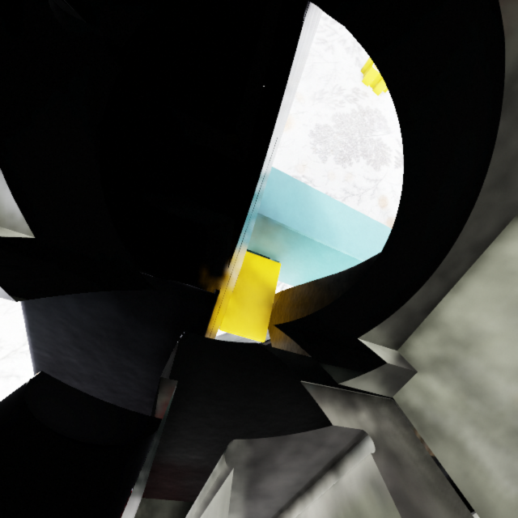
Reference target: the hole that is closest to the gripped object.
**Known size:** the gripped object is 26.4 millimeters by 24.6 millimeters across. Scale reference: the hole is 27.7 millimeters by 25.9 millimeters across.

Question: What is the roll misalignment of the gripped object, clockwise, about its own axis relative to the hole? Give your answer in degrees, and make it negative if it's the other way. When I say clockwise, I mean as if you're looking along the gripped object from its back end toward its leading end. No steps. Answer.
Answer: -4

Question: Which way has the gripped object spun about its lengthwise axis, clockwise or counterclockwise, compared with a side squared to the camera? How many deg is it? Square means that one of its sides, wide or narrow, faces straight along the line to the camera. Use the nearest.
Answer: 8° clockwise
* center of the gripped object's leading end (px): (259, 263)
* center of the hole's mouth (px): (256, 261)
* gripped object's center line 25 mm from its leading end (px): (250, 295)
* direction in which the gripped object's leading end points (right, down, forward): [0.25, -0.87, 0.43]
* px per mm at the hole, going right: 1.3
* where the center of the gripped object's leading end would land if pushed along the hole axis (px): (260, 260)
